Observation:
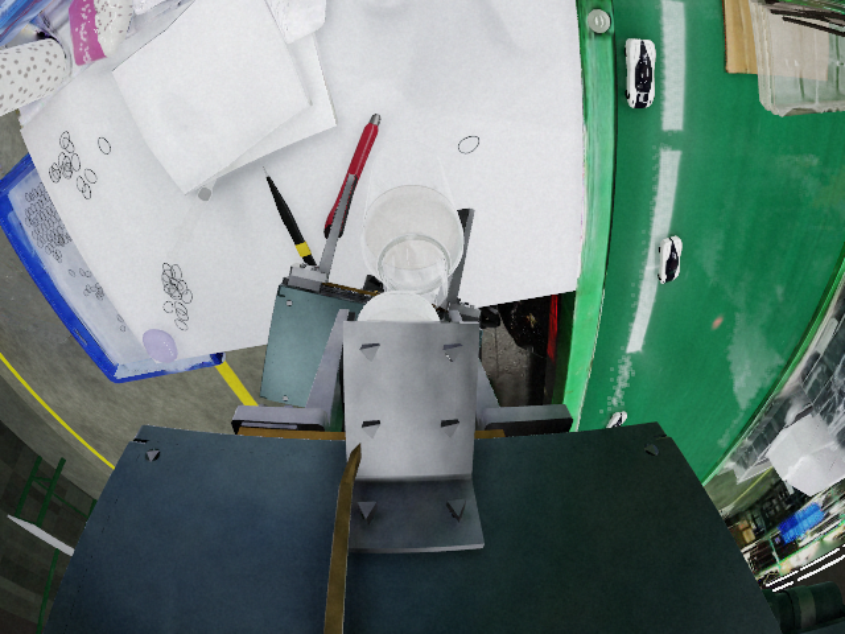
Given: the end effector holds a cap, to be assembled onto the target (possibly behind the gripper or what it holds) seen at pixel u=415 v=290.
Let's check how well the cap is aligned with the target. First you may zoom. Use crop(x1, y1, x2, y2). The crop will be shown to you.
crop(300, 200, 490, 390)
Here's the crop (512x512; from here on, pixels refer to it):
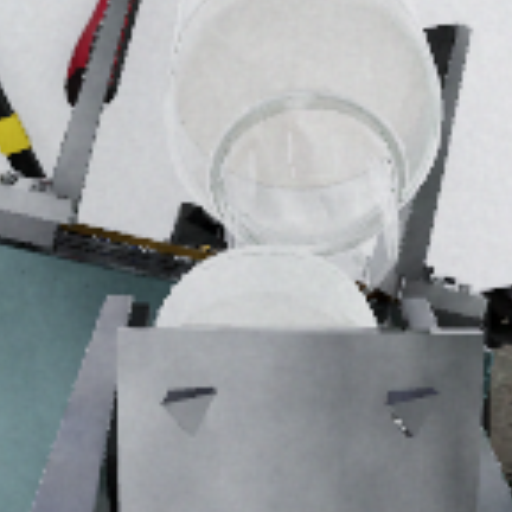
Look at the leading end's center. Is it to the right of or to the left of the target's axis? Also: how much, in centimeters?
Left, 0.9 cm
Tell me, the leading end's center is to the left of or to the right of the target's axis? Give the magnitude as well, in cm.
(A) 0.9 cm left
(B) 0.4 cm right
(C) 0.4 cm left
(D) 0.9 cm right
A
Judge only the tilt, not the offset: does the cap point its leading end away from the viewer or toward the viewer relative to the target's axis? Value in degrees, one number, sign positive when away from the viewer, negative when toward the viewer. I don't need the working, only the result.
13
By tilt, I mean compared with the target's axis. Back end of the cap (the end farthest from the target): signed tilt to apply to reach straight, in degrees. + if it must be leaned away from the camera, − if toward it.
13°
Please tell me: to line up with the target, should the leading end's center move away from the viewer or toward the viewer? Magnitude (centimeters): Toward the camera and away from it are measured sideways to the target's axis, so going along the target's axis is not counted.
Toward, 0.2 cm
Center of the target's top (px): [312, 244]
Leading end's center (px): [265, 346]
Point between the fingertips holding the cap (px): [265, 361]
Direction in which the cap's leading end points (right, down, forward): [-0.07, -0.46, 0.89]
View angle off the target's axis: 37°
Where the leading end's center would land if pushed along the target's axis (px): [263, 254]
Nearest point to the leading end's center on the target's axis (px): [319, 336]
